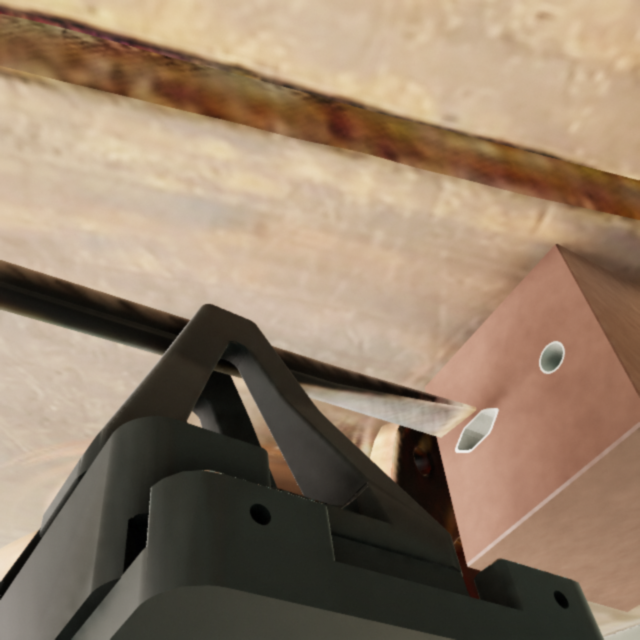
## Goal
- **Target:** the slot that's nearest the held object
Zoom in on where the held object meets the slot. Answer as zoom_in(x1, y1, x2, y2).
zoom_in(310, 270, 560, 520)
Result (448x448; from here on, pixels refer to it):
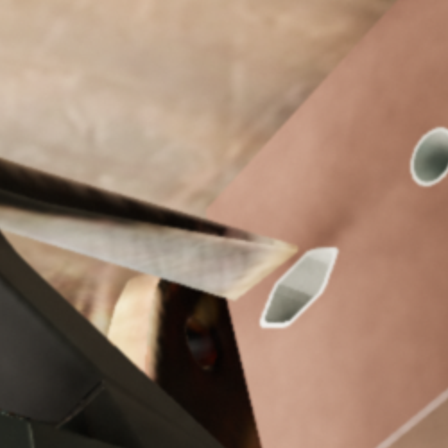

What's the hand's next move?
Swing the held object's tail end 3 degrees up in the image and 7 degrees farther from the camera, pivoting on its leading end. Then slide it straight in.
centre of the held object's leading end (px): [264, 273]
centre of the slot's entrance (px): [297, 288]
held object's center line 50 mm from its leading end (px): [17, 198]
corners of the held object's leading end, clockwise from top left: [232, 295], [297, 243], [299, 251], [234, 302]
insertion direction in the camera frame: [0.87, 0.35, 0.36]
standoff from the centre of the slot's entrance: 7.3 mm
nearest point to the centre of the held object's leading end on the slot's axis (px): [263, 275]
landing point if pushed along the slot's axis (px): [299, 286]
